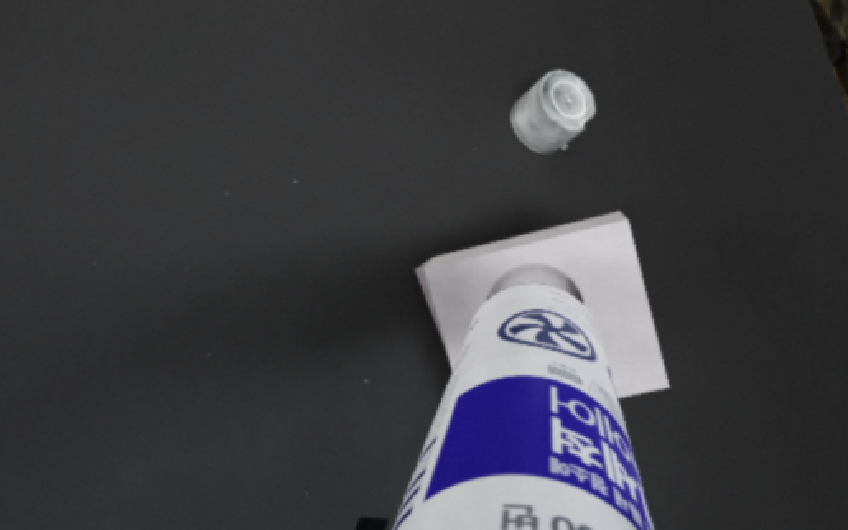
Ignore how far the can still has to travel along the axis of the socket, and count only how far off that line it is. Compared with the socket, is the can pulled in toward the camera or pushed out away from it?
Pulled in
